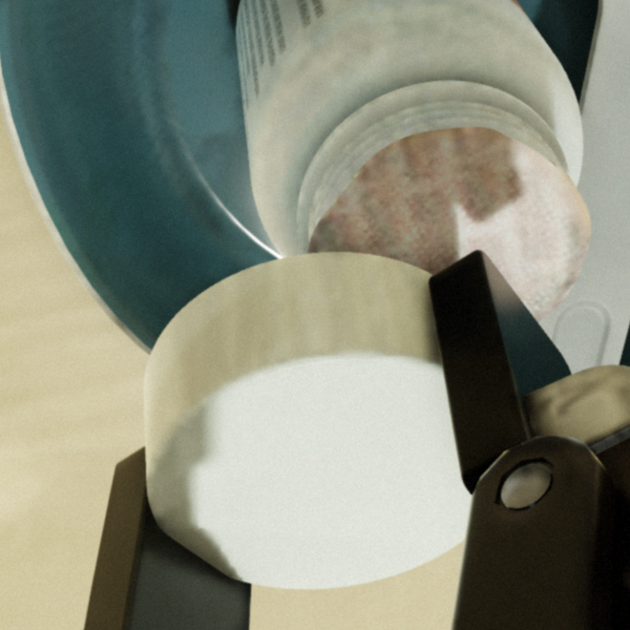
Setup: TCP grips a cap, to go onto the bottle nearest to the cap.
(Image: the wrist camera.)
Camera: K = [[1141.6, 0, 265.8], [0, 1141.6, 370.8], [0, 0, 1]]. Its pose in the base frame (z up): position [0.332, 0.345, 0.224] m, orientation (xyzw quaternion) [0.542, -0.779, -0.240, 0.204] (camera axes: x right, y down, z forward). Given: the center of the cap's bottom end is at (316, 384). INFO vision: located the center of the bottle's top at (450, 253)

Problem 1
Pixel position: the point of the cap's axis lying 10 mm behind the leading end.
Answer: (326, 443)
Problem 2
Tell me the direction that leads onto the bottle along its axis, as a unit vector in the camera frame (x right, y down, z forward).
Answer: [-0.06, -0.59, 0.80]
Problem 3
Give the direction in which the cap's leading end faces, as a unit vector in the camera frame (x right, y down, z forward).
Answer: [-0.09, -0.71, 0.70]
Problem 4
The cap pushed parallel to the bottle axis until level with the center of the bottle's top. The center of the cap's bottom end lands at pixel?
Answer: (307, 321)
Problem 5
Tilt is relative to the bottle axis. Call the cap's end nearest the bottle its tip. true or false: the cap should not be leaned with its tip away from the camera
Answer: false
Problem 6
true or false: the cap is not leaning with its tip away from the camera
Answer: true
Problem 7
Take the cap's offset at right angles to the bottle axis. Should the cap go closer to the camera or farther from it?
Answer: Closer
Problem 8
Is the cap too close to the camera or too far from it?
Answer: Too far
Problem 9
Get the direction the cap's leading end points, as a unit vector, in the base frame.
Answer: [0.16, -0.02, -0.99]
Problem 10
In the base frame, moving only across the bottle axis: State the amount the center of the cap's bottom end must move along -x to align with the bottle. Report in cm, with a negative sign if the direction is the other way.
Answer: -0.35
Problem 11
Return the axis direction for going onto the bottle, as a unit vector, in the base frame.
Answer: [0.00, 0.00, -1.00]
